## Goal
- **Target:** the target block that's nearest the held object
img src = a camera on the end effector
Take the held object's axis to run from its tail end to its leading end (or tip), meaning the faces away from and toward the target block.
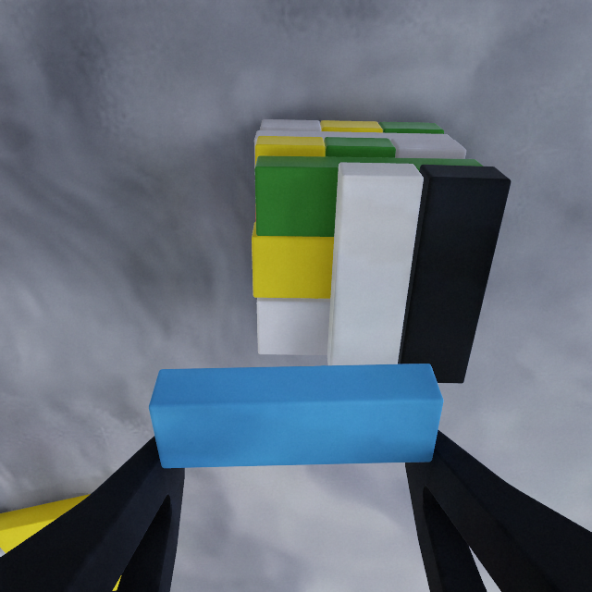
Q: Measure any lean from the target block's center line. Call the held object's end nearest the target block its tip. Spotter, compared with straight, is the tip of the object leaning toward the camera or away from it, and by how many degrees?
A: Toward the camera, 3.9°

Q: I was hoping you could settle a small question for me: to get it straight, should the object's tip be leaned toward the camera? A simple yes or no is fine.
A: No

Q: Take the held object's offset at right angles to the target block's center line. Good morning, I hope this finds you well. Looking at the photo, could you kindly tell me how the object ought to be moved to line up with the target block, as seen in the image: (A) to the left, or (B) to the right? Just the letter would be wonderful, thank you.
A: A

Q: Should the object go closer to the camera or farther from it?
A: Closer

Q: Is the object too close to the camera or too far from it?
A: Too far

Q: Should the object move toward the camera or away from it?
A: toward
